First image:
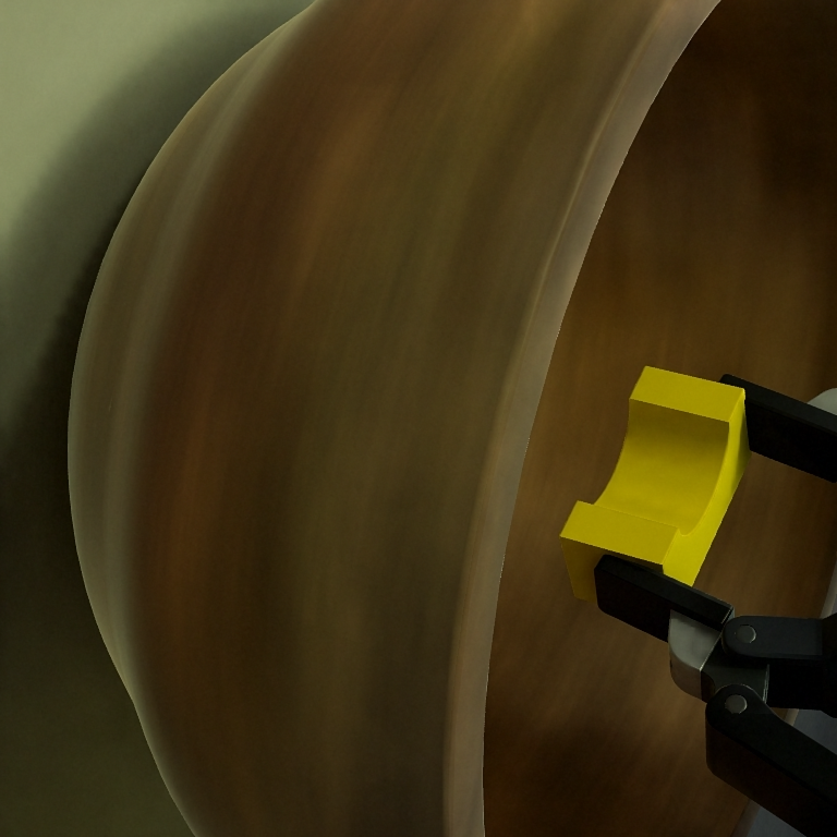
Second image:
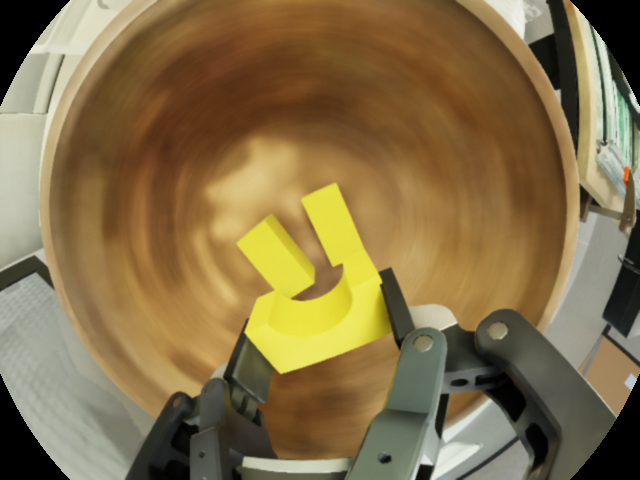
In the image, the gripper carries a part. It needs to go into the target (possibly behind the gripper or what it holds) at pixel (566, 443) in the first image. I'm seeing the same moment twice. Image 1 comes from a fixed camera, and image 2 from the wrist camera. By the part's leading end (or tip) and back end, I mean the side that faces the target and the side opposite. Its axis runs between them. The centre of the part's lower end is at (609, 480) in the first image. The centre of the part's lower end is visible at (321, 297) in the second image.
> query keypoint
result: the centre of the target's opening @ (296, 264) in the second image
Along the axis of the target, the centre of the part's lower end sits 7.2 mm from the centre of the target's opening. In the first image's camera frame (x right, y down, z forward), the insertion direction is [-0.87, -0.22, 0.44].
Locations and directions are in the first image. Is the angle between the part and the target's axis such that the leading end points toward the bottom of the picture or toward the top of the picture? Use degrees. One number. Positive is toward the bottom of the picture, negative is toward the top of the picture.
-0.4
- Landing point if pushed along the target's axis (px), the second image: (321, 290)
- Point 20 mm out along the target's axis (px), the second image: (292, 282)

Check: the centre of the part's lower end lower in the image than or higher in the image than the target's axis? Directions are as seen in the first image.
Lower

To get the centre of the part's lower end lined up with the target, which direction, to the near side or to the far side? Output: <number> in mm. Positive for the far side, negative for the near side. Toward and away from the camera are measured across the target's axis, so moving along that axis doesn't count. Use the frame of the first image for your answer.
-18.8

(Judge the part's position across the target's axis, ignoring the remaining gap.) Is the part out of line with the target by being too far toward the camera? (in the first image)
No
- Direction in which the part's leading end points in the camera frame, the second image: [-0.03, -0.31, 0.95]
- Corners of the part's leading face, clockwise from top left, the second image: (257, 297), (364, 248), (384, 294), (285, 336)
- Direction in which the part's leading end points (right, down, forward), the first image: [-0.88, -0.23, 0.42]

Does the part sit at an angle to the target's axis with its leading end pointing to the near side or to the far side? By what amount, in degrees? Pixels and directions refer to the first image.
1.4° to the near side
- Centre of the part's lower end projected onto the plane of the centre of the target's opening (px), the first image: (585, 474)
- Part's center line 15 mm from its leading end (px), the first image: (660, 493)

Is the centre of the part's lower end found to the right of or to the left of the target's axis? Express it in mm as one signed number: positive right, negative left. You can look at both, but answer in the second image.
14.1

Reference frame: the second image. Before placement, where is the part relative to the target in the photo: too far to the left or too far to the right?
It's too far to the right.

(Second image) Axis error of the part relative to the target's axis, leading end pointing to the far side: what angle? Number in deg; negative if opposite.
-1.0
